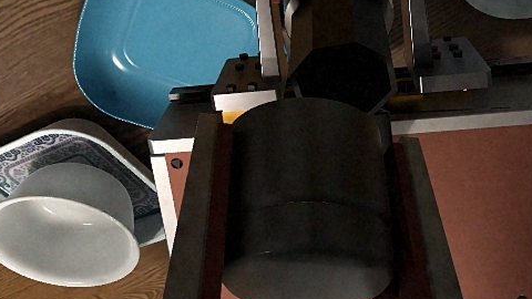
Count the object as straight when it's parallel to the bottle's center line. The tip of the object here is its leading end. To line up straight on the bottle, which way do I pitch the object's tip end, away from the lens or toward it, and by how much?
Away from the lens, 10°
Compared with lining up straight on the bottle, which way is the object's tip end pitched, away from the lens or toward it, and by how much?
Toward the lens, 10°
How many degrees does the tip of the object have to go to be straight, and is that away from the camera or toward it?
10°, away from the camera
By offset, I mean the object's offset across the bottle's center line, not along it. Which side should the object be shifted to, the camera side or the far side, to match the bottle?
The far side, 3.1 mm.
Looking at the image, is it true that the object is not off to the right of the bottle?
Yes
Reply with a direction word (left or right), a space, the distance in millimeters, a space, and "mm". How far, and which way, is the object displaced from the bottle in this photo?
left 9.5 mm
